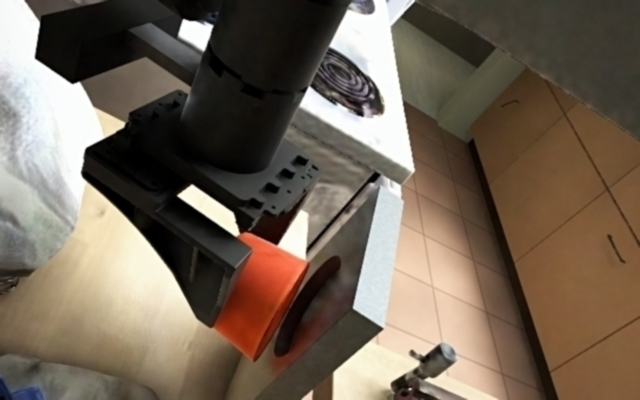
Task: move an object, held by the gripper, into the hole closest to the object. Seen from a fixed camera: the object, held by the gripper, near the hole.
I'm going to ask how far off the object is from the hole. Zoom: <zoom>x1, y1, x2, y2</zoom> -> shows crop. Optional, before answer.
<zoom>130, 130, 400, 400</zoom>
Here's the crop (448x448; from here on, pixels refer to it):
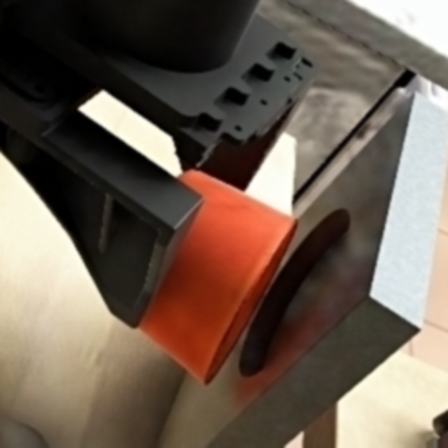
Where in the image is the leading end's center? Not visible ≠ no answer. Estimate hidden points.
(253, 301)
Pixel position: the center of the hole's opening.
(293, 290)
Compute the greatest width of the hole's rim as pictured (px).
196 px
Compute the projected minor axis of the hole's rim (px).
47 px
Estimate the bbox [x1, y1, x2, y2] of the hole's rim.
[239, 208, 350, 377]
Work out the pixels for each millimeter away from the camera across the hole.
0.6
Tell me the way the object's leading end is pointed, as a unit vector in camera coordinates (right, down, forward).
[0.88, 0.47, -0.10]
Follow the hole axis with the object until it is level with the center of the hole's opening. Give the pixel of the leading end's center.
(277, 316)
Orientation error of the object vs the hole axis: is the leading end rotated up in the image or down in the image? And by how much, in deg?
up, 3 deg
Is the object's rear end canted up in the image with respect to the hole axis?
no
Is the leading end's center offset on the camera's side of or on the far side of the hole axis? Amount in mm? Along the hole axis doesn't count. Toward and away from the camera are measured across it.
Unclear from this view: probably between 10 mm to the camera's side and 2 mm to the far side. A closer look or another angle would help.
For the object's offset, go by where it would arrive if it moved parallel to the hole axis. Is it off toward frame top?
No
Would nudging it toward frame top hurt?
No
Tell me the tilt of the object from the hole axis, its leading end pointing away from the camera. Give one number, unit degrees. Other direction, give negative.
-16
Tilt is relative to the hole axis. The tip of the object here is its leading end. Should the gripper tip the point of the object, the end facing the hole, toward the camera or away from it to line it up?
Away from it
